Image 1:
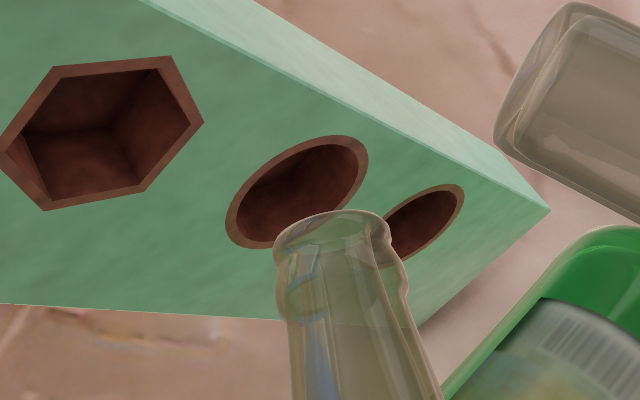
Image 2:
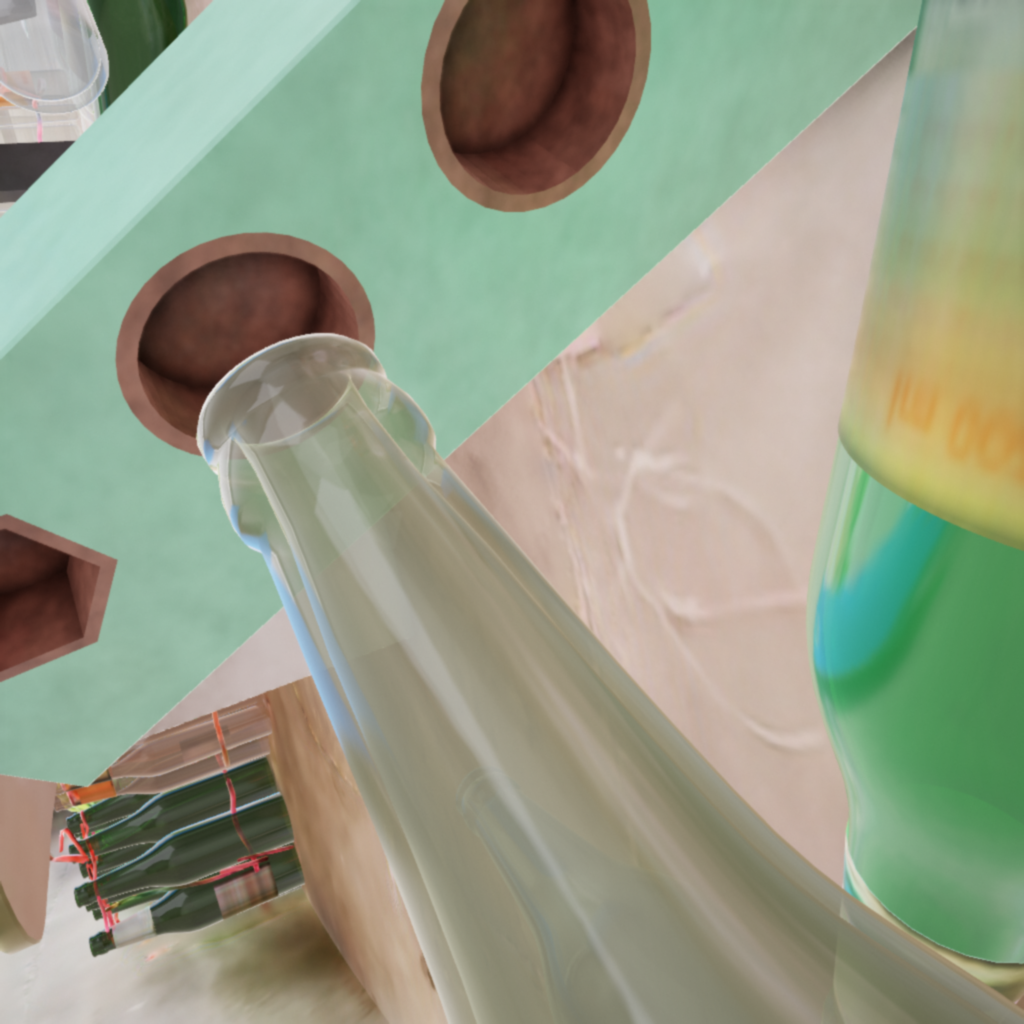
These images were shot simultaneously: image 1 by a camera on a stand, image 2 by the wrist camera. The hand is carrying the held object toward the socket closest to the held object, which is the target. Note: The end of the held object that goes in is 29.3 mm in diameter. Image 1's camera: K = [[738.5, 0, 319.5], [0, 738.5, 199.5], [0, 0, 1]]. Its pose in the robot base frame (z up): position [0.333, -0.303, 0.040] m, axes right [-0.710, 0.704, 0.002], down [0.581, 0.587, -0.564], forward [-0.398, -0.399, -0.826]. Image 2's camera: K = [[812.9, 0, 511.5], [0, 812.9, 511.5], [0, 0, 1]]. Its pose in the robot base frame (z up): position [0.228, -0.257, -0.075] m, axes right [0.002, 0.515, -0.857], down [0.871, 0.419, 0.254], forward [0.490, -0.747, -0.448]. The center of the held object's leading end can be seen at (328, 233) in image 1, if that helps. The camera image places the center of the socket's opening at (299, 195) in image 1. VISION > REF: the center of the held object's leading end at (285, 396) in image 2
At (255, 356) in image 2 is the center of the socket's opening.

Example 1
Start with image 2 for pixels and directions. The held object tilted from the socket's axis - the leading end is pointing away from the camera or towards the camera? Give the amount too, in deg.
20° towards
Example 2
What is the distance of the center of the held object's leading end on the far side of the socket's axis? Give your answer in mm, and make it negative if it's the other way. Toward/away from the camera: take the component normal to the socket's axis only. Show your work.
Image 2: leading end at (285, 396), socket at (255, 356)
Image 1: leading end at (328, 233), socket at (299, 195)
Let g be the gap along the axis, d the offset away from image 2's camera, and s the offset to the right in image 2
s ≈ 0.7 mm
In image 2 it looks 6.5 mm out along the axis: 0.58 g + 0.82 d = 6.5
In image 1 it looks 10.9 mm out along the axis: 0.86 g + 0.04 d + 0.51 s = 10.9
Solving: g = 12.3 mm, d = -0.8 mm
=> -0.8
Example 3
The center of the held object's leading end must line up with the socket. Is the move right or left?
Left
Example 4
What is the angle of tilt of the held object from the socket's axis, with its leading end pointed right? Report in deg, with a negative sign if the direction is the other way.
-1
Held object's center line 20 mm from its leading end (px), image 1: (347, 317)
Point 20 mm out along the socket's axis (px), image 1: (342, 260)
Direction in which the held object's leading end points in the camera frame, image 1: [-0.19, -0.88, 0.43]
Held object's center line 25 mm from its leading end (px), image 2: (374, 539)
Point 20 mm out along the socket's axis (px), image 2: (301, 433)
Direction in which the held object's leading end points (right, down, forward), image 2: [-0.55, -0.79, 0.29]
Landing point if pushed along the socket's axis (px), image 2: (257, 350)
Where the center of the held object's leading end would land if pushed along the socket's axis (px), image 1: (302, 194)
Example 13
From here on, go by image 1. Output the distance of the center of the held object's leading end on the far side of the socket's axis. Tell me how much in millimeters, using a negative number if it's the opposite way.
+0.6
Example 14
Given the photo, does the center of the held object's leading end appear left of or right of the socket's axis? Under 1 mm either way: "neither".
neither
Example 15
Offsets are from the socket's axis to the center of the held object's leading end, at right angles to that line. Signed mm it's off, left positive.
-0.8 mm
